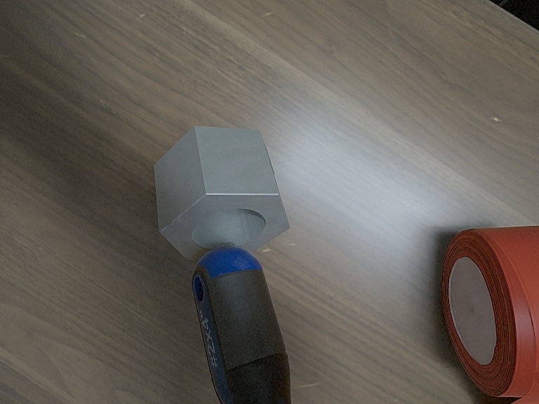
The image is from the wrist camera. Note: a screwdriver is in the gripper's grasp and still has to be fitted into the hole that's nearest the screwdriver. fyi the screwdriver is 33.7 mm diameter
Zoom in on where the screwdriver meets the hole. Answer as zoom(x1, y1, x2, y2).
zoom(70, 94, 380, 404)
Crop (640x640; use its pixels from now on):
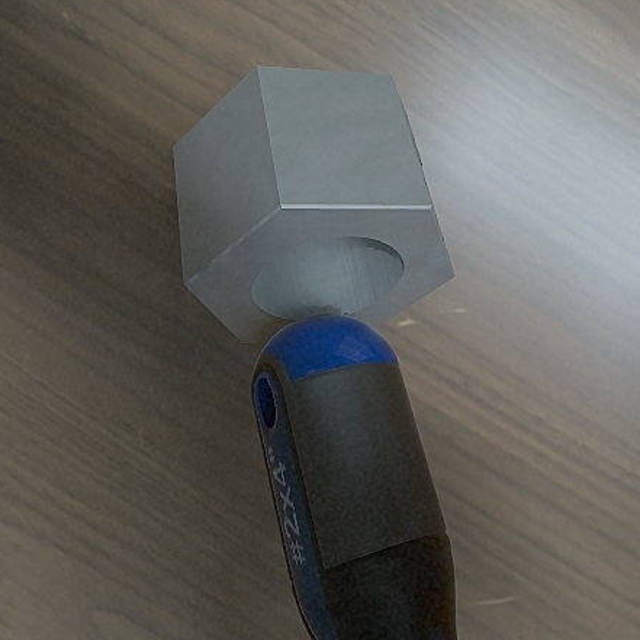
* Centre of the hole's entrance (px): (329, 281)
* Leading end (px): (311, 322)
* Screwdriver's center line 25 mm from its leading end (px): (337, 427)
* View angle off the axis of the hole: 59 degrees
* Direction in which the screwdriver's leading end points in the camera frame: [-0.28, -0.88, 0.39]
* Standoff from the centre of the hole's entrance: 8.8 mm
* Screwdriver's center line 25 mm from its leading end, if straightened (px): (329, 423)
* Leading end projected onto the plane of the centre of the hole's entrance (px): (305, 290)
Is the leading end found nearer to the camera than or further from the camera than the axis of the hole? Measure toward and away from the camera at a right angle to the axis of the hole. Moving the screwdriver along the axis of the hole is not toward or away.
Further
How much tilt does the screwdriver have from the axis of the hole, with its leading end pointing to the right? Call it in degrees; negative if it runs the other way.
-3
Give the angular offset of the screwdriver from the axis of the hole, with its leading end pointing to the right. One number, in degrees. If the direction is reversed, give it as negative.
-3
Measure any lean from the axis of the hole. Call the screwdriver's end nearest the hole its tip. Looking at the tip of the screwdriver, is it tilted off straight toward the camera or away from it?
Toward
